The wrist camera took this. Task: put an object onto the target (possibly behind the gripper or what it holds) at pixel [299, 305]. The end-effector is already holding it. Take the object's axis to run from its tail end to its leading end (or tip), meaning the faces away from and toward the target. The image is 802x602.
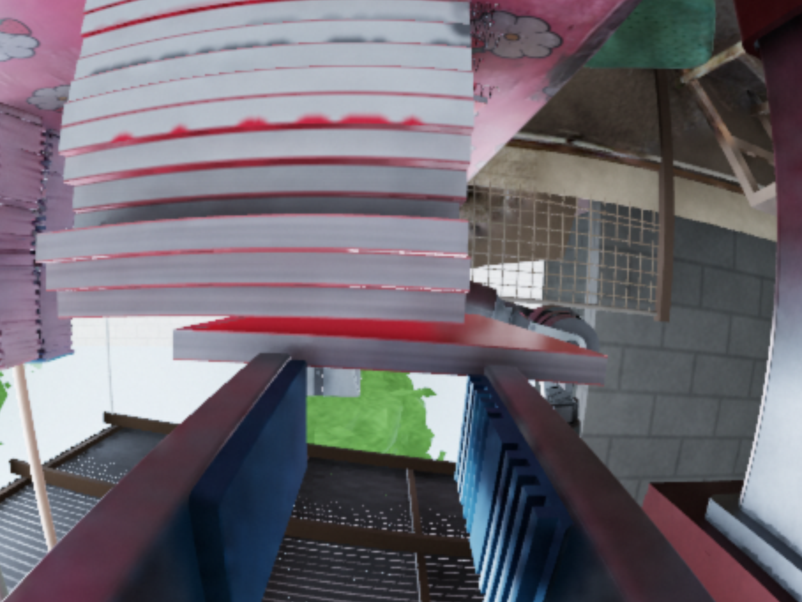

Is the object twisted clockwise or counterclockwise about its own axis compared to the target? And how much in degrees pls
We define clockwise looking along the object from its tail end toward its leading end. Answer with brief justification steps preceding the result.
Across its leading end, its midline runs from (259, 310) to (517, 326)
Matched to the target, that would run from (259, 310) to (517, 326)
So it's rolled about 0°
=> 0 degrees

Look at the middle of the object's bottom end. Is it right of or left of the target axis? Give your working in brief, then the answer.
Leading end at (388, 316), target at (299, 305)
Gap along the axis ≈ 2.6 mm
Pushed straight on, it lands at (389, 308)
Its miss has a component of 89.6 px right
Scale that way ≈ 3.29 px/mm
Offset = 89.6 / 3.29 = 27.2 mm
=> Right

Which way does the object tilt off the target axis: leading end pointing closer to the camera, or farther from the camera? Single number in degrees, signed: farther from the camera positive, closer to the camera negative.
0

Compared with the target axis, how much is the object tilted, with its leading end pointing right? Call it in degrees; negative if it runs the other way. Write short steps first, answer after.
Leading end at (388, 316)
10 mm back along its center line: (386, 349)
If it were straight, that would be at (387, 349)
The difference has a component of 0.6 px left
At about 3.26 px/mm, that's 0.6 / 3.26 = 0.2 mm
Its tail end leans asin(0.2 / 10) = 1° that way, so its leading end points right
=> 1

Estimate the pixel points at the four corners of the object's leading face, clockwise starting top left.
(172, 329), (296, 303), (477, 314), (607, 355)

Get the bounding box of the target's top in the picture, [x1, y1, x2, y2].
[55, 298, 466, 326]

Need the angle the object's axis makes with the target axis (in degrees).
1
